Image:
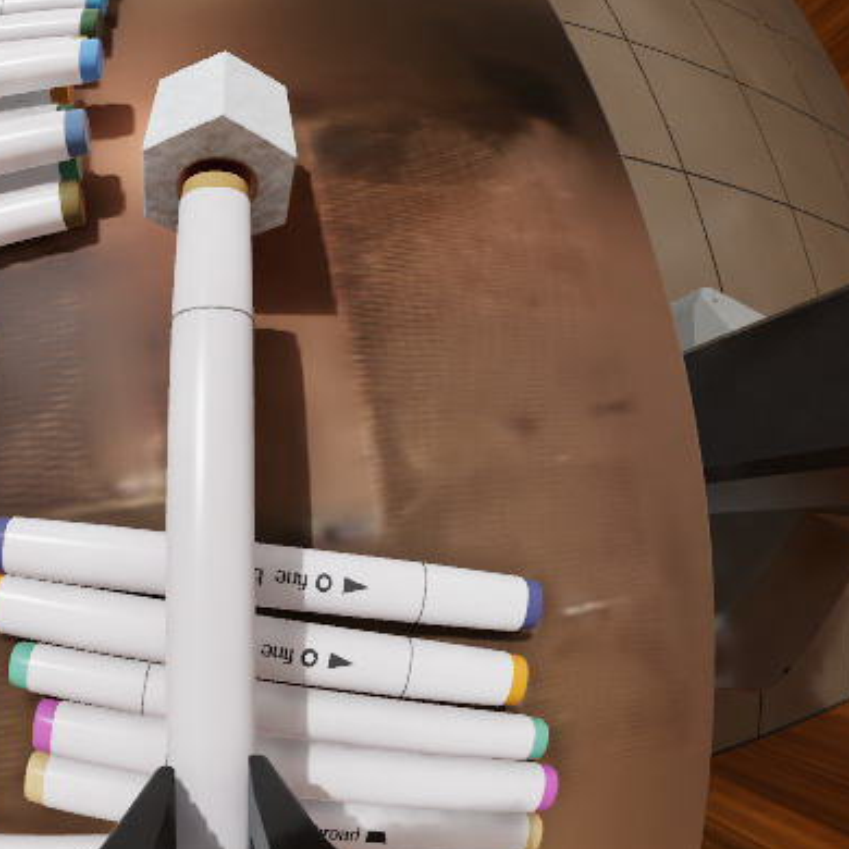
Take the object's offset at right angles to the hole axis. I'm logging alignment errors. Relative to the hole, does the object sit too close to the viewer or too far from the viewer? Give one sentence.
It sits too close to the viewer.
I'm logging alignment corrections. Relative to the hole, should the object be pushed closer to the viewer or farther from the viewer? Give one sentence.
It should be pushed farther from the viewer.
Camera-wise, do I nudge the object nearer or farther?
farther
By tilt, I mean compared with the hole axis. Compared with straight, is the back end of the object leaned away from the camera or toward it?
Away from the camera
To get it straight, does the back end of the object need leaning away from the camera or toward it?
Toward the camera
